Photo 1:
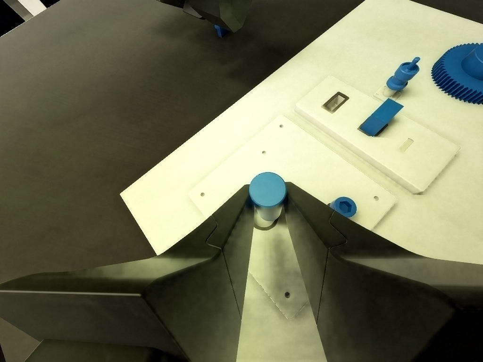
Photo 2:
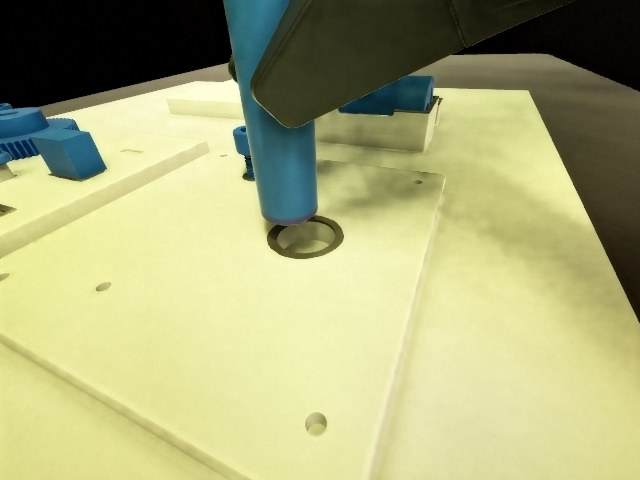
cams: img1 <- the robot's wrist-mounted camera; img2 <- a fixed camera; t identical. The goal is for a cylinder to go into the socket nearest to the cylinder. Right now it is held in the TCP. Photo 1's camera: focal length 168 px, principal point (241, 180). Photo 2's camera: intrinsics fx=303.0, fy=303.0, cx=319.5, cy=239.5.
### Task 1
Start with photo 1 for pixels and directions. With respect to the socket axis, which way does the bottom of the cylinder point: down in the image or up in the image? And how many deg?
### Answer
0°
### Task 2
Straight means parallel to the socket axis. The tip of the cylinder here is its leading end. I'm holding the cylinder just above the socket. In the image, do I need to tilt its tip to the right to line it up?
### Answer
No
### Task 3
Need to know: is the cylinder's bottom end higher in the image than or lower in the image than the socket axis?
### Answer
Higher
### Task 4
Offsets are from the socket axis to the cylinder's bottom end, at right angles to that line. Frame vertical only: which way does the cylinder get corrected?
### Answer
Toward the bottom
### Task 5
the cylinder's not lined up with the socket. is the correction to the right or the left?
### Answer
to the left
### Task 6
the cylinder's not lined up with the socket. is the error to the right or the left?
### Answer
to the right
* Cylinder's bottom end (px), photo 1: (269, 209)
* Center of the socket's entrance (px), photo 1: (263, 215)
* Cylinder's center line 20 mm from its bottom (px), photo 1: (268, 203)
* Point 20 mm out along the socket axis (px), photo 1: (263, 210)
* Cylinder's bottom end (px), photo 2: (289, 209)
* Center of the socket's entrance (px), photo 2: (305, 234)
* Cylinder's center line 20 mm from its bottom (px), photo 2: (282, 140)
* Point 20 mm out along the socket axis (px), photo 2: (300, 169)
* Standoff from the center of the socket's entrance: 7.1 mm
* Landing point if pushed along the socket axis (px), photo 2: (292, 230)
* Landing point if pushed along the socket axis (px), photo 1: (268, 211)
